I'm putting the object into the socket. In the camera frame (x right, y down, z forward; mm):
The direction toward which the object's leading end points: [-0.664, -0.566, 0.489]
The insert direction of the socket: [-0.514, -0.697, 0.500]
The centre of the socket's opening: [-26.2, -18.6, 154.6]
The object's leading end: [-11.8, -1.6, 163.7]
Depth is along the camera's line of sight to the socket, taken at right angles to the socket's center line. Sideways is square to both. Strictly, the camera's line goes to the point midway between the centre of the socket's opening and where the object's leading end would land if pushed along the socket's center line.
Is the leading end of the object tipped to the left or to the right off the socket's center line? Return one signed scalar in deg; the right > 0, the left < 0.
-11

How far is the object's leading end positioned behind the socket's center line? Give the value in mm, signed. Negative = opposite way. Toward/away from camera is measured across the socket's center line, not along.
19

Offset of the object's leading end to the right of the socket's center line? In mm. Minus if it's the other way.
3

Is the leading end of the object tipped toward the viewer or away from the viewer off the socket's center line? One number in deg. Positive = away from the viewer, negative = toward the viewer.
1
